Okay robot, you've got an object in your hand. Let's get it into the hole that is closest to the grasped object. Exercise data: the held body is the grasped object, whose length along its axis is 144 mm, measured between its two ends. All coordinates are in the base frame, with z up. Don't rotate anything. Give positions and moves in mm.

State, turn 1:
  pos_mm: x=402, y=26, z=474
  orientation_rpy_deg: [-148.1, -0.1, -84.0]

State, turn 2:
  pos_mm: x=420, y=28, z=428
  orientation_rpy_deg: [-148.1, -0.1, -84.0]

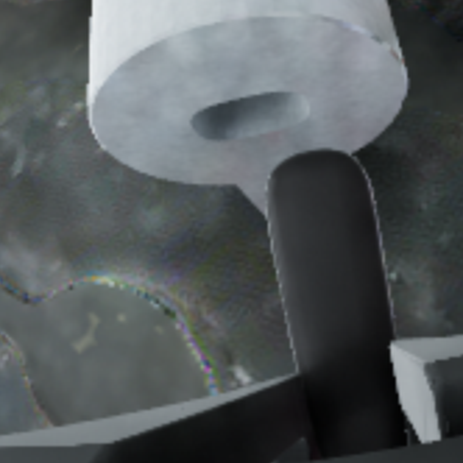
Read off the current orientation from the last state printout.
[-148.1, -0.1, -84.0]
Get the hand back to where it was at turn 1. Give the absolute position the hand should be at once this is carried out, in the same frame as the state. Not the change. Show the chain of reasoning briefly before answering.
Now at x=420, y=28, z=428
Move by x=-18, y=-2, z=46
x: 420 - 18 = 402
y: 28 - 2 = 26
z: 428 + 46 = 474
So: x=402, y=26, z=474
